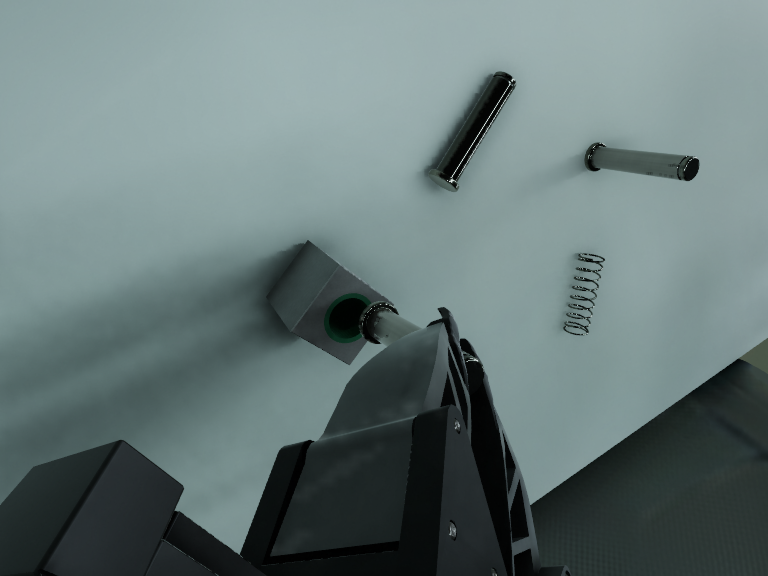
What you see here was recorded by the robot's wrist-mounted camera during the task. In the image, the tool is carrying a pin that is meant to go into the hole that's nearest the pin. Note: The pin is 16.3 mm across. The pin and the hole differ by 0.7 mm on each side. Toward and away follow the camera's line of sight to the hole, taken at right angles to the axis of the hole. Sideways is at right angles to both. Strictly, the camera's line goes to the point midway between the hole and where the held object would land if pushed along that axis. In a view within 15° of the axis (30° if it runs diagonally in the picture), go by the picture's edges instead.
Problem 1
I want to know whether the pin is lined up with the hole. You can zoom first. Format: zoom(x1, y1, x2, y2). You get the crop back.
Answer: zoom(290, 250, 430, 390)
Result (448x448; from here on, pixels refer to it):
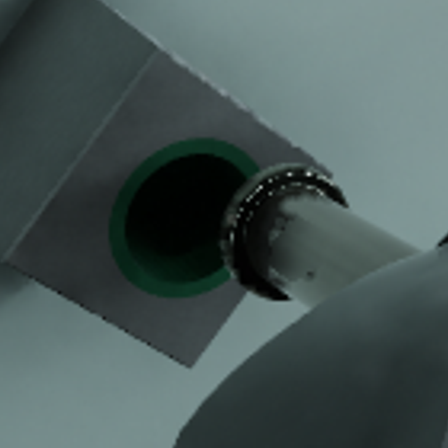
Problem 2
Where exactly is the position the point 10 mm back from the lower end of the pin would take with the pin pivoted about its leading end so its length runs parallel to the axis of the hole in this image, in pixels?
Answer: [319, 263]
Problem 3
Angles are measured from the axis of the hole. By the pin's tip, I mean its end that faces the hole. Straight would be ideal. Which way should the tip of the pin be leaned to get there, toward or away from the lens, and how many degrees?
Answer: Toward the lens, 6°
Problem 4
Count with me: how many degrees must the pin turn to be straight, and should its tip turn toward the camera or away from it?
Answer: 6 degrees, toward the camera.
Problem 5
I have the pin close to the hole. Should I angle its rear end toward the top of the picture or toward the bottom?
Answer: Bottom
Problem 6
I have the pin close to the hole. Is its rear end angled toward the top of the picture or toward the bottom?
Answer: Top
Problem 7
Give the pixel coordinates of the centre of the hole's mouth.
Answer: [190, 219]
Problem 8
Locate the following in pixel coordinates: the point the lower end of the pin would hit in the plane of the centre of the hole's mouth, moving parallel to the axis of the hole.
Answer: [227, 181]
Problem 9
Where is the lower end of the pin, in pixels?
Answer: [281, 229]
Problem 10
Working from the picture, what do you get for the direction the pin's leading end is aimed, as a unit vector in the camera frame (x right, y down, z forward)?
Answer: [-0.44, -0.21, 0.88]
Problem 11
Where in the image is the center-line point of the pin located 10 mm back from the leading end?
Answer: [319, 252]
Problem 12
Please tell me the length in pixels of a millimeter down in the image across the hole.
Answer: 7.9
